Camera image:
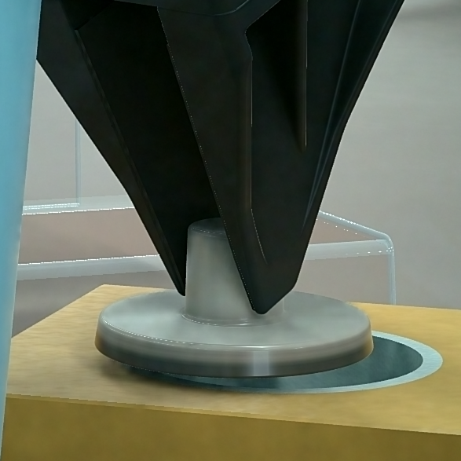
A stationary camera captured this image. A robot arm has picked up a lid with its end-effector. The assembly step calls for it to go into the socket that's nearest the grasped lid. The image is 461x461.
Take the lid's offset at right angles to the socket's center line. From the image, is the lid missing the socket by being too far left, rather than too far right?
Yes
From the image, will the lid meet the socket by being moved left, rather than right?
No
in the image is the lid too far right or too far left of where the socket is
too far left
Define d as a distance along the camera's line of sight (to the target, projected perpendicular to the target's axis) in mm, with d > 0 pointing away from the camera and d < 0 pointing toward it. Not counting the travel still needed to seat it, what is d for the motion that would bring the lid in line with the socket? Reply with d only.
10
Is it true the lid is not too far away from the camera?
Yes
